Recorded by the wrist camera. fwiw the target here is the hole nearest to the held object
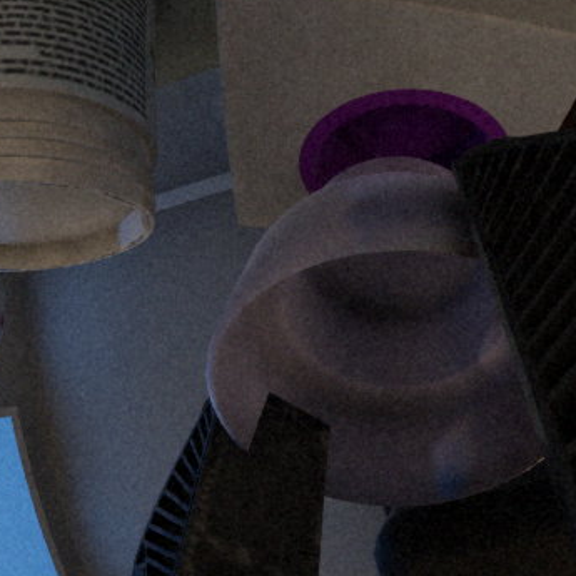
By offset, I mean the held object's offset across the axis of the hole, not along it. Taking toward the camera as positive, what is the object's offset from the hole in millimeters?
-4 mm
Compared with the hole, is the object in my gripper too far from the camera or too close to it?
It's too far from the camera.
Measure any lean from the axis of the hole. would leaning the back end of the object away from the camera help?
yes
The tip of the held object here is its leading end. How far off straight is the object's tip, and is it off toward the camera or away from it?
28.1°, away from the camera
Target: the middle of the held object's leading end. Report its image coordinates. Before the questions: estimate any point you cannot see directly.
x=396, y=240
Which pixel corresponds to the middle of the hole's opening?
x=406, y=170
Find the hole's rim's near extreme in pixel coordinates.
x=404, y=104
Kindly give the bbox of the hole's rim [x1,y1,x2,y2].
[316, 104, 494, 221]
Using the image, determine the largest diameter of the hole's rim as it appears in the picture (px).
178 px
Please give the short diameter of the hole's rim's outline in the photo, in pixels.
117 px
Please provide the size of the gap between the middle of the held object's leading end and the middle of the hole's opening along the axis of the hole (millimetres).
19 mm
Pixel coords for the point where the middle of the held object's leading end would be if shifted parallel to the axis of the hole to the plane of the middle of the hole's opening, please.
x=394, y=181
